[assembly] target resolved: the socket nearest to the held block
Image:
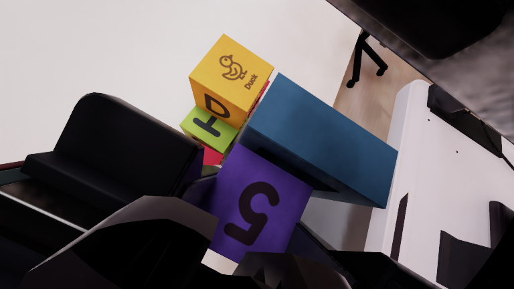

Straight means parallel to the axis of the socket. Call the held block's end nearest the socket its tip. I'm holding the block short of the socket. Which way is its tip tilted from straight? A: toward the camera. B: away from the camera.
A

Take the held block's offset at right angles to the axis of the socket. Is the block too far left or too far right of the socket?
left

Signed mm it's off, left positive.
13 mm
